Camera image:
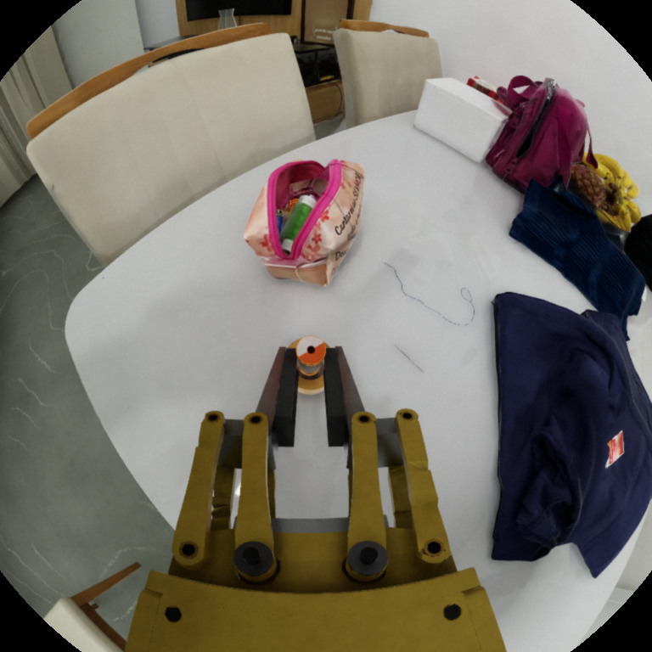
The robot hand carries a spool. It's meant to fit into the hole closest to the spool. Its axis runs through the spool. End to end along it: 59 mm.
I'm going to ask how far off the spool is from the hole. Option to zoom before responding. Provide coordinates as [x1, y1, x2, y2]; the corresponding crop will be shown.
[260, 320, 360, 420]
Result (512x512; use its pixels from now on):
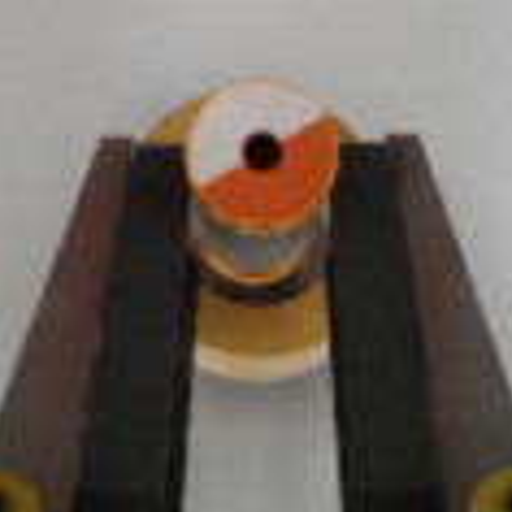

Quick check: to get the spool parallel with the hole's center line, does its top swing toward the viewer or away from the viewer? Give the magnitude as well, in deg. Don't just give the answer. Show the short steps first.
If it were straight, the spool would be seen about 16° from end-on
It's seen about 8° from end-on
Its top leans 16 - 8 = 8° toward the viewer, so its bottom points away from the viewer
Answer: Away, 8°

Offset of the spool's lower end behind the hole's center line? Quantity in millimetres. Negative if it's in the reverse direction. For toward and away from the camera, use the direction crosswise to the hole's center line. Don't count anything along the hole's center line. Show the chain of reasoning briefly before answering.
Bottom at (254, 227), hole at (255, 217)
Gap along the axis ≈ 4.4 mm
Pushed straight in, it lands at (253, 234)
Its miss has a component of 16.7 px toward the viewer
Scale that way ≈ 6.12 px/mm
Offset = 16.7 / 6.12 = 2.7 mm
Answer: -2.7

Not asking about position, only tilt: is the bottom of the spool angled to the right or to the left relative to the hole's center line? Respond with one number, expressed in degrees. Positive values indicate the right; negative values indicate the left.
0

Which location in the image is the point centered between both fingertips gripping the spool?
(261, 218)

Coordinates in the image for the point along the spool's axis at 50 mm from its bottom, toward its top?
(260, 165)

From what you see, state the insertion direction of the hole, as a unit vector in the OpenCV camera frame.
[-0.08, 0.40, 0.91]

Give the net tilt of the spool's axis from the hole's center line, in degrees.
7°
